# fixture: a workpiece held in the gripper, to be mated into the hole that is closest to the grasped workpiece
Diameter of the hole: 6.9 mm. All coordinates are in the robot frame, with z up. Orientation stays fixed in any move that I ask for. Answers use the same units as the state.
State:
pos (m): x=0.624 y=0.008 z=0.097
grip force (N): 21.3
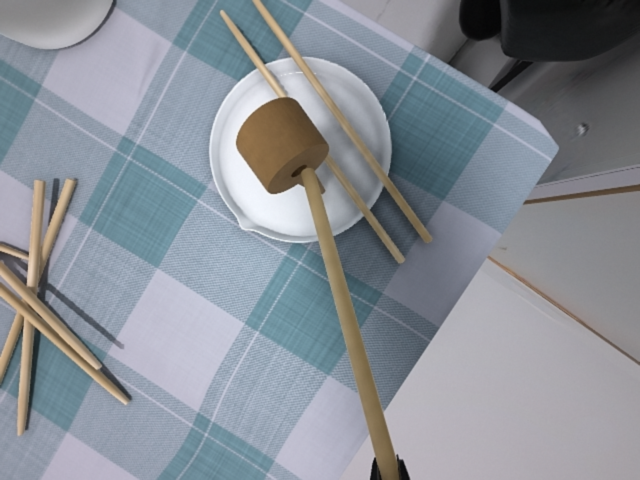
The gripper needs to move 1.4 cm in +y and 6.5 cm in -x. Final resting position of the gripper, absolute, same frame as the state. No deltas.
x=0.559 y=0.022 z=0.097
